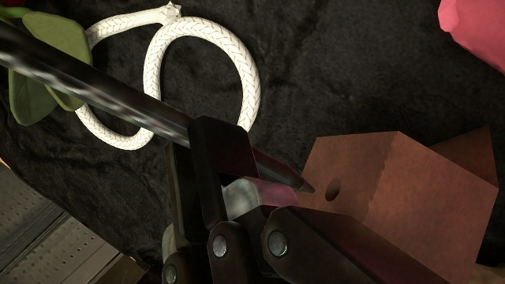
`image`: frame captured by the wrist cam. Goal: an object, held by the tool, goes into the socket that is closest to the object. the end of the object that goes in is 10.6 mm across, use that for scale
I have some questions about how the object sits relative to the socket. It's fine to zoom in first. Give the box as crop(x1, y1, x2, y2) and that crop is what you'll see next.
crop(220, 94, 410, 284)
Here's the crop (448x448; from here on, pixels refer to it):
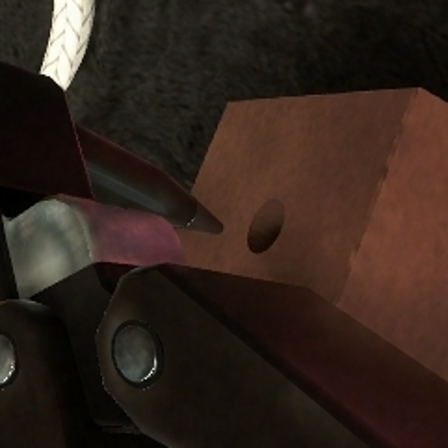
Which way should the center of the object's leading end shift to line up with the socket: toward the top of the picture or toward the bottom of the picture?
Up
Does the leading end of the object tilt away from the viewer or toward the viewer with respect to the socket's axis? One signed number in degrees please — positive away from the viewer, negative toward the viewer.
18
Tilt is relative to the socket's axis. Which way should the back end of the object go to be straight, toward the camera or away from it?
Away from the camera, by 18°.
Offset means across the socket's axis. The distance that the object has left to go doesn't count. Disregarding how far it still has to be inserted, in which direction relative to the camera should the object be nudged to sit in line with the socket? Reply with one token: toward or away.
away
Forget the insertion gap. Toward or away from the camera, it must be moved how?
Away from the camera
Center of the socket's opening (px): (265, 225)
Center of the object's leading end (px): (219, 228)
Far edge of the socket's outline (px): (252, 219)
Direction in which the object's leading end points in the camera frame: [0.74, 0.38, 0.56]
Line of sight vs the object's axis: 44°
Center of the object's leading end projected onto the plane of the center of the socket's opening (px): (288, 261)
